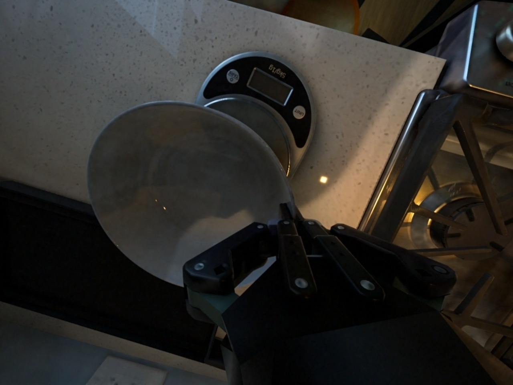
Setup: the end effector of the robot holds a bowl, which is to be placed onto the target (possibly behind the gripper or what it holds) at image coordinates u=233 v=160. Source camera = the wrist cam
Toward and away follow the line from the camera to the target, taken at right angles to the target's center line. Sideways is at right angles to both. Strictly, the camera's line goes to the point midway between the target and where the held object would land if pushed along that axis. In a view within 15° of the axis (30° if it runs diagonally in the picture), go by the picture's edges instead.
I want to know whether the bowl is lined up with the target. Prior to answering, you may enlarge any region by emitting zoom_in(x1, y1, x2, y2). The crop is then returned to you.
zoom_in(130, 40, 370, 280)
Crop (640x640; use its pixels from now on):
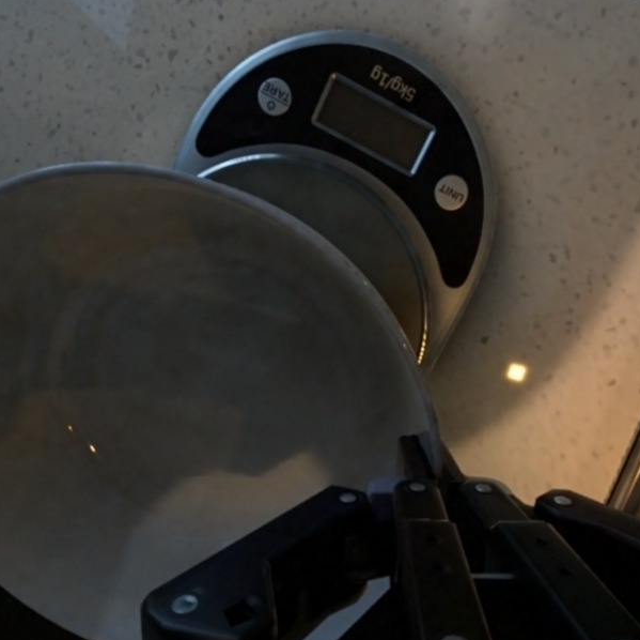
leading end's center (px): [226, 393]
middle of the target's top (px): [275, 322]
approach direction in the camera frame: [0.07, -0.24, 0.97]
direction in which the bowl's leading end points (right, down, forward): [0.10, -0.41, 0.91]

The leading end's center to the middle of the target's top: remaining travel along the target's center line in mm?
Can't tell exactly from nearly end-on: roughly 4 to 27 mm. A look from the side would help.
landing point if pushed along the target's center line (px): [236, 385]
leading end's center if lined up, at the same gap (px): [267, 325]

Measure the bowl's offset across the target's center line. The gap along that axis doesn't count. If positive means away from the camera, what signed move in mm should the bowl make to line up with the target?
-32.0 mm

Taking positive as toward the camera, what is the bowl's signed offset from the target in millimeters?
-32.0 mm

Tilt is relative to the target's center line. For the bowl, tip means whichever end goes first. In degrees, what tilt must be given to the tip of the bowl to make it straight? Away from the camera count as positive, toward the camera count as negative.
+7°

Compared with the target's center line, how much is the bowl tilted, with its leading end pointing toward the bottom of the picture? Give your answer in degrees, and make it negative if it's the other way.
-8

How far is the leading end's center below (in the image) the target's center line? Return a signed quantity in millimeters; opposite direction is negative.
+16.3

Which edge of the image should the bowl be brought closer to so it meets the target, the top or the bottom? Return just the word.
top
